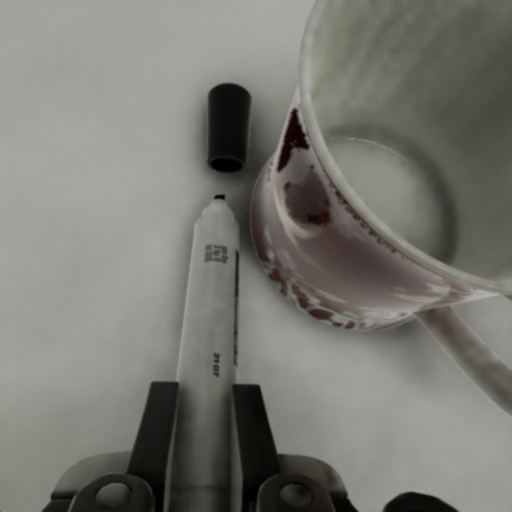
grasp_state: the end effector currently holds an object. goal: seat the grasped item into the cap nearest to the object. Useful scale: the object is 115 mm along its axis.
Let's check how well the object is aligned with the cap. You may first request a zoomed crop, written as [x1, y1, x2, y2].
[150, 150, 290, 290]
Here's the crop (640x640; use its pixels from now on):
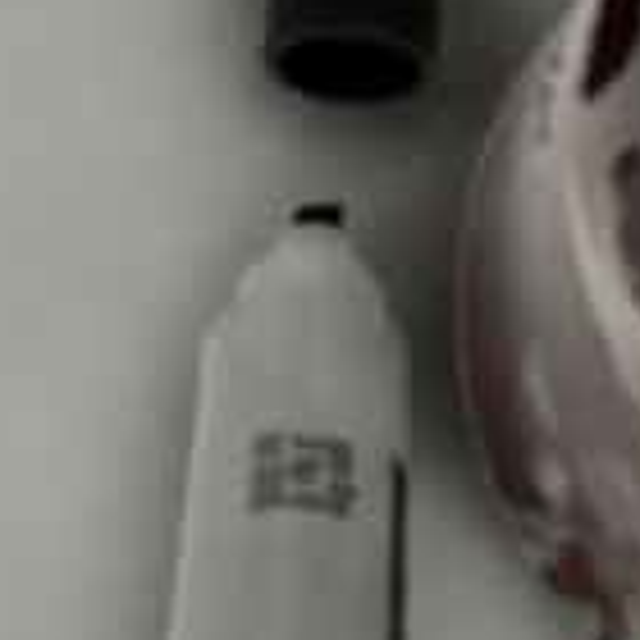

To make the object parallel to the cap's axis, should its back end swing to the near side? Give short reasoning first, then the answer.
If it were straight, the object would be seen about 68° from end-on
It's seen about 39° from end-on
Its back end leans 68 - 39 = 29° to the near side, so its leading end points to the far side
So: No
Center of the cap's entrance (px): [350, 67]
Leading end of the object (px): [322, 210]
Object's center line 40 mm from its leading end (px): [302, 551]
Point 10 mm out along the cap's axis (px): [344, 170]
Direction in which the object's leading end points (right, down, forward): [-0.02, -0.73, 0.68]
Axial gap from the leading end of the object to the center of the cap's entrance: 13.9 mm
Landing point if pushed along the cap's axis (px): [331, 67]
